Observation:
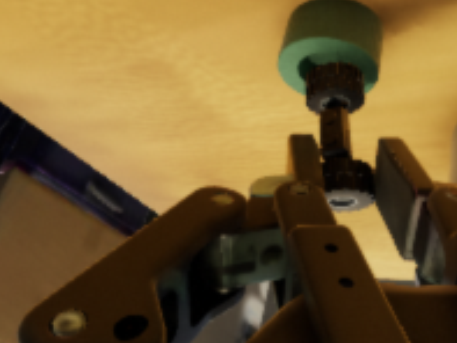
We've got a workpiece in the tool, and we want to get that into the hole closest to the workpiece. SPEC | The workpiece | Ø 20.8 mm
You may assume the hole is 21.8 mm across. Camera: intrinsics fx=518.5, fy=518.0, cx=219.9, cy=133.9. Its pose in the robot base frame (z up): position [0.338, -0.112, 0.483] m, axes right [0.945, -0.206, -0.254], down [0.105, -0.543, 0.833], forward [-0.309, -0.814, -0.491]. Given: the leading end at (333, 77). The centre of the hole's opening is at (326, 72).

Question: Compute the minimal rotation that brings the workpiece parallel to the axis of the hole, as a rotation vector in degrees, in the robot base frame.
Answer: [-4, -11, 0]
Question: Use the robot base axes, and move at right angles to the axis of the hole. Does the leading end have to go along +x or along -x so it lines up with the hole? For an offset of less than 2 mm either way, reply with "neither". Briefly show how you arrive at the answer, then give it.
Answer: Move right ≈ -2.9 mm, along [0.99, -0.15, 0.00]
Move farther from the camera ≈ 2.2 mm, along [-0.15, -0.99, 0.00]
x: -2.9 × 0.99 + 2.2 × -0.15 = -3.2 mm
=> -x
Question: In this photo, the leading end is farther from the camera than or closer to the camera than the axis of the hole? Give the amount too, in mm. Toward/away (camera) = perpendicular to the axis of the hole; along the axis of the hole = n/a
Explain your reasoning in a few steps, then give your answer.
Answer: Leading end at (333, 77), hole at (326, 72)
Gap along the axis ≈ 3.6 mm
Pushed straight in, it lands at (334, 69)
Its miss has a component of 3.8 px closer to the camera
Scale that way ≈ 1.71 px/mm
Offset = 3.8 / 1.71 = 2.2 mm
=> closer, 2.2 mm
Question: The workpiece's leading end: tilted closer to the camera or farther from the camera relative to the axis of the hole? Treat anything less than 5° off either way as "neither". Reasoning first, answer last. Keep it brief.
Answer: If it were straight, the workpiece would be seen about 52° from end-on
It's seen about 55° from end-on
Its tail end leans 55 - 52 = 3° farther from the camera, so its leading end points closer to the camera
=> neither
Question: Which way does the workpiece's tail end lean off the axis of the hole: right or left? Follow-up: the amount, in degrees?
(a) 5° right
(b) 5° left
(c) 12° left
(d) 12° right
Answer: d
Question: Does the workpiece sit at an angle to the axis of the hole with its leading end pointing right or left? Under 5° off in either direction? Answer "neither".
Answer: left
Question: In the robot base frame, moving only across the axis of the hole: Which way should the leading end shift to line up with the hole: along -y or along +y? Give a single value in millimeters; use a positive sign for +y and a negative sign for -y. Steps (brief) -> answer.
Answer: Move right ≈ -2.9 mm, along [0.99, -0.15, 0.00]
Move farther from the camera ≈ 2.2 mm, along [-0.15, -0.99, 0.00]
y: -2.9 × -0.15 + 2.2 × -0.99 = -1.7 mm
=> -1.7
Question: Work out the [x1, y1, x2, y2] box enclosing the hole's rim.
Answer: [297, 52, 356, 90]
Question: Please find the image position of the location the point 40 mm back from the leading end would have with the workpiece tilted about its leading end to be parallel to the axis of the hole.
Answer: (315, 172)
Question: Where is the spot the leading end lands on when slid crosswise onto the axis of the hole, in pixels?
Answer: (325, 79)
